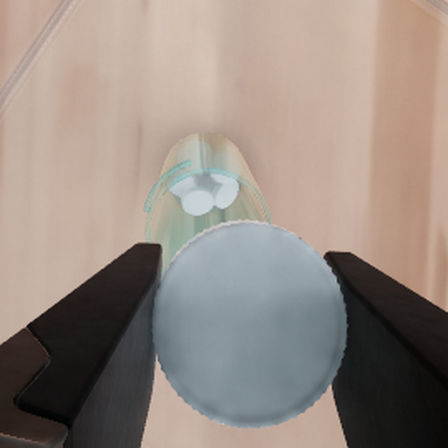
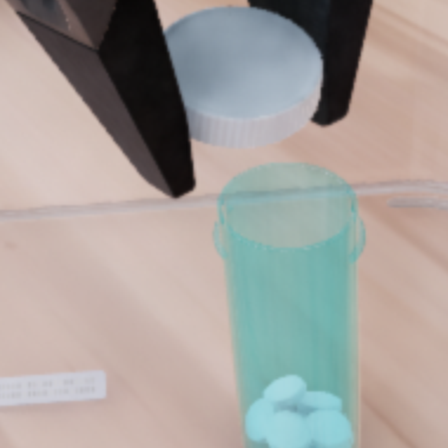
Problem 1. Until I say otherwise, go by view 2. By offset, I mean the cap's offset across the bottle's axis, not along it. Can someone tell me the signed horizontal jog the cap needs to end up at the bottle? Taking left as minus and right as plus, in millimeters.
+7.1 mm

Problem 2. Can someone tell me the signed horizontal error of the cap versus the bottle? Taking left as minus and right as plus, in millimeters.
-7.1 mm

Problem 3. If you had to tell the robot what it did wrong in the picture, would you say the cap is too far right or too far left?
I'd say it's too far left.

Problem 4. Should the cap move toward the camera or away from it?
toward

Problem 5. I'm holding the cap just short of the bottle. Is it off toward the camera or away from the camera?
It's off away from the camera.

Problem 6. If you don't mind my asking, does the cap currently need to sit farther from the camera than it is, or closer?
closer

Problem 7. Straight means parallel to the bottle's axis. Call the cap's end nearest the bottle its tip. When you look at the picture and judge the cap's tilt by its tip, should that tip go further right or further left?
The tip should go further right.

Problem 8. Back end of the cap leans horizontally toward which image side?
Right

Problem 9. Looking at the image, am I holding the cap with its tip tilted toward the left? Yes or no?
Yes

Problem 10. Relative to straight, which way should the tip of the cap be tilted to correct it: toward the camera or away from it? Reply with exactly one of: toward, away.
toward

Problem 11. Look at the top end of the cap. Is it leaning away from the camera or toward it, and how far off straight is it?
Toward the camera, 9 degrees

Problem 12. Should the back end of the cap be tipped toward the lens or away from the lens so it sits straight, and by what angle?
Away from the lens, 9°
